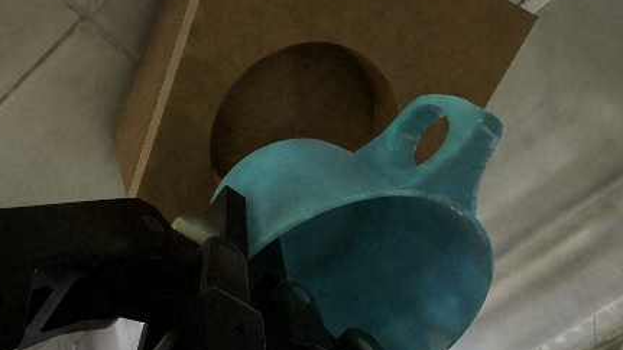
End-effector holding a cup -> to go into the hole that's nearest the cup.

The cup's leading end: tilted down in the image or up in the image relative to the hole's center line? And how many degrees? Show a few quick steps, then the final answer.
Leading end at (287, 209)
50 mm back along its center line: (332, 294)
If it were straight, that would be at (326, 278)
The difference has a component of 18.3 px down in the image
At about 2.47 px/mm, that's 18.3 / 2.47 = 7.4 mm
Its rear end leans asin(7.4 / 50) = 9° that way, so its leading end points up in the image
Answer: Up, 9°
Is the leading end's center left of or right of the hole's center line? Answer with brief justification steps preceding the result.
Leading end at (287, 209), hole at (307, 145)
Gap along the axis ≈ 9.2 mm
Pushed straight in, it lands at (282, 199)
Its miss has a component of 23.1 px left
Scale that way ≈ 2.31 px/mm
Offset = 23.1 / 2.31 = 10.0 mm
Answer: Left
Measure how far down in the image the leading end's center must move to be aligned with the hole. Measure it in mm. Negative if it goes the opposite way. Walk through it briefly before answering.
Leading end at (287, 209), hole at (307, 145)
Gap along the axis ≈ 9.2 mm
Pushed straight in, it lands at (282, 199)
Its miss has a component of 52.4 px down in the image
Scale that way ≈ 2.2 px/mm
Offset = 52.4 / 2.2 = 23.8 mm
Answer: -23.8
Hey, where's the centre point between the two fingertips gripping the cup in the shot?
(230, 223)
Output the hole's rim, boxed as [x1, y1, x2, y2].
[209, 42, 399, 231]
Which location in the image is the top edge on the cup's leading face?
(294, 136)
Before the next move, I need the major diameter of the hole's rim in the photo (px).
201 px
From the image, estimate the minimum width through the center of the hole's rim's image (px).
177 px
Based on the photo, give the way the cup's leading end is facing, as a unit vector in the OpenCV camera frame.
[-0.25, -0.59, 0.77]
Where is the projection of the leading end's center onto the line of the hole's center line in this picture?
(314, 153)
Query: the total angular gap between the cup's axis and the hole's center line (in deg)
9°
